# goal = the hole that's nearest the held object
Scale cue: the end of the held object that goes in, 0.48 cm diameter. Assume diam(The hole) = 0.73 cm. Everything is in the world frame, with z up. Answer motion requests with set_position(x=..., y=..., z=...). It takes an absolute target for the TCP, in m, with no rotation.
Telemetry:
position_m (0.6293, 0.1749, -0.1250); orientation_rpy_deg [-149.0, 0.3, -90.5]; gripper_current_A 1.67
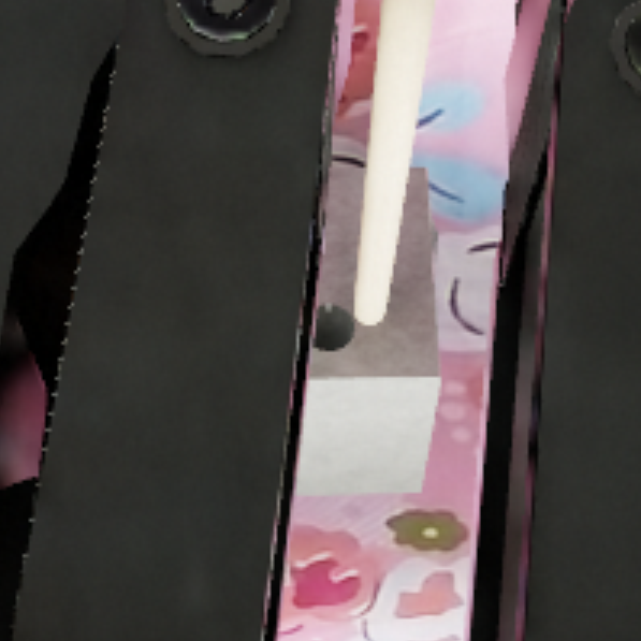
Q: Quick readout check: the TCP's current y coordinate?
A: 0.1749 m

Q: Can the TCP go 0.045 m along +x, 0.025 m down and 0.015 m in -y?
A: set_position(x=0.6743, y=0.1599, z=-0.1500)
